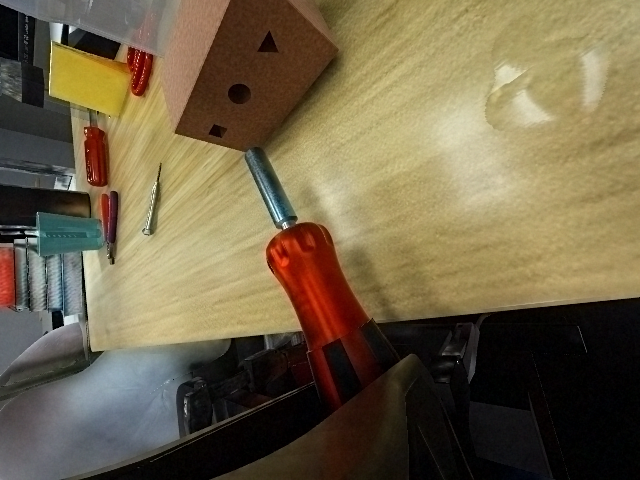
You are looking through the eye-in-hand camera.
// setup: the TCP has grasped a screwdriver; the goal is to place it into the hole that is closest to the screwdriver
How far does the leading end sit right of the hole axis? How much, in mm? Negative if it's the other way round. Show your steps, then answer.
Leading end at (254, 154), hole at (239, 94)
Gap along the axis ≈ 33.9 mm
Pushed straight in, it lands at (236, 100)
Its miss has a component of 4.8 px left
Scale that way ≈ 1.97 px/mm
Offset = 4.8 / 1.97 = 2.4 mm
So: -2.4

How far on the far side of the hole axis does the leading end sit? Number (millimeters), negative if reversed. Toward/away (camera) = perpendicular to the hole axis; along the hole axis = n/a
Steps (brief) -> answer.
Leading end at (254, 154), hole at (239, 94)
Gap along the axis ≈ 33.9 mm
Pushed straight in, it lands at (236, 100)
Its miss has a component of 5.7 px away from the camera
Scale that way ≈ 1.76 px/mm
Offset = 5.7 / 1.76 = 3.2 mm
So: +3.2

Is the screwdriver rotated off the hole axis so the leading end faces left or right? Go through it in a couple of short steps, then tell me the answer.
Leading end at (254, 154)
50 mm back along its center line: (296, 242)
If it were straight, that would be at (286, 249)
The difference has a component of 11.7 px right
At about 2.36 px/mm, that's 11.7 / 2.36 = 5.0 mm
Its rear end leans asin(5.0 / 50) = 6° that way, so its leading end points left
So: left

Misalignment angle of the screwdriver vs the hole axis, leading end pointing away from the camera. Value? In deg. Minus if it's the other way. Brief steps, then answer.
If it were straight, the screwdriver would be seen about 53° from end-on
It's seen about 48° from end-on
Its rear end leans 53 - 48 = 5° toward the camera, so its leading end points away from the camera
So: +5

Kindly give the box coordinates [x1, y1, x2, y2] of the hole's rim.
[227, 83, 251, 104]

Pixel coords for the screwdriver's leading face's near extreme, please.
(251, 146)

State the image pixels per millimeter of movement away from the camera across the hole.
1.8

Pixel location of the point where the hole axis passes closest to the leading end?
(258, 149)
